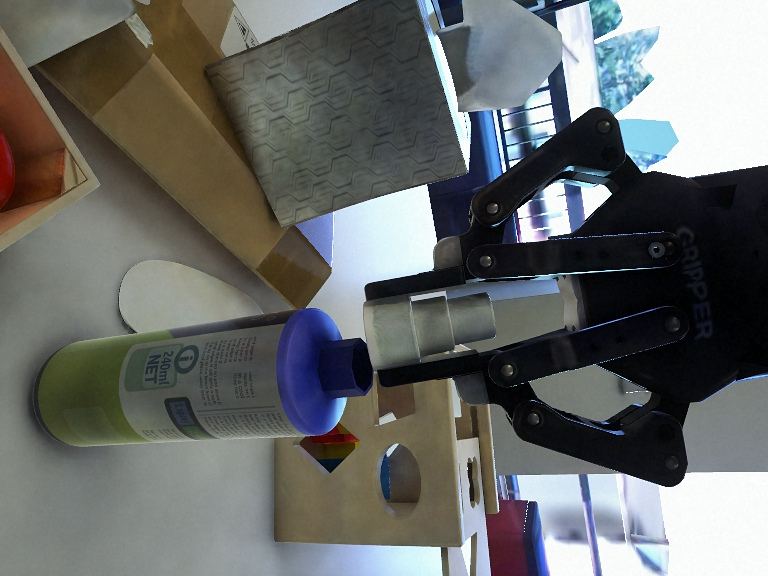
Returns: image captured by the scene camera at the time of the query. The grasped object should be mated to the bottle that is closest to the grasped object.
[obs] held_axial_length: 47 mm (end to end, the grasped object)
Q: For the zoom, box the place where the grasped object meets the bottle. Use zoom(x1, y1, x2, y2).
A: zoom(300, 260, 510, 470)
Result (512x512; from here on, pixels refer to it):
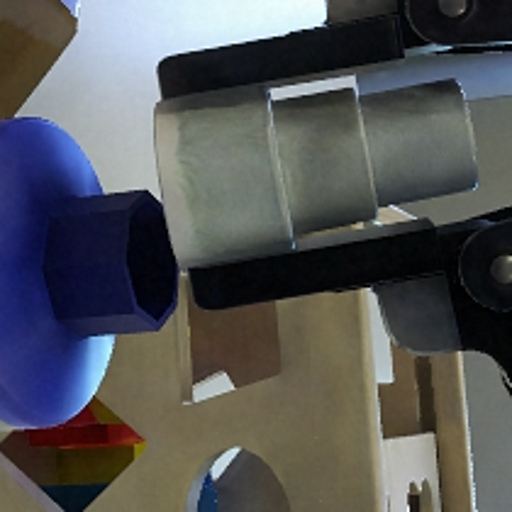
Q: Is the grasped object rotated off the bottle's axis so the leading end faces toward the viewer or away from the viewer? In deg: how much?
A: Toward, 16°
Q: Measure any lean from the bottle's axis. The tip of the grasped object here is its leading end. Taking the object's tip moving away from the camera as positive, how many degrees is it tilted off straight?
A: -16°
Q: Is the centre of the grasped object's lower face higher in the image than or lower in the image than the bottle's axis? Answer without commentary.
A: Higher
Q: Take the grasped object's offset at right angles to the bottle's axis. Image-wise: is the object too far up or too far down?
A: Too far up
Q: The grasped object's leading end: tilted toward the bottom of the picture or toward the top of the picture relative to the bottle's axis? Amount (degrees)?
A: Down, 3°
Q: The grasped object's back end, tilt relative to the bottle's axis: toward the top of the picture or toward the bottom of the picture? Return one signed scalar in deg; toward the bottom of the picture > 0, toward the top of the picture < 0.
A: -3
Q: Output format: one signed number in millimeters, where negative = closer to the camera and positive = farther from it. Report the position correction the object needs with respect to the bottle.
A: 2.3
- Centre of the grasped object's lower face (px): (170, 188)
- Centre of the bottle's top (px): (153, 260)
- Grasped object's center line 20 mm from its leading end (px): (296, 166)
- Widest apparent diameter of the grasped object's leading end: 175 px
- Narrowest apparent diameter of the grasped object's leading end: 21 px
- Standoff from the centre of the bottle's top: 5.2 mm
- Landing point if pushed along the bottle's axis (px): (140, 191)
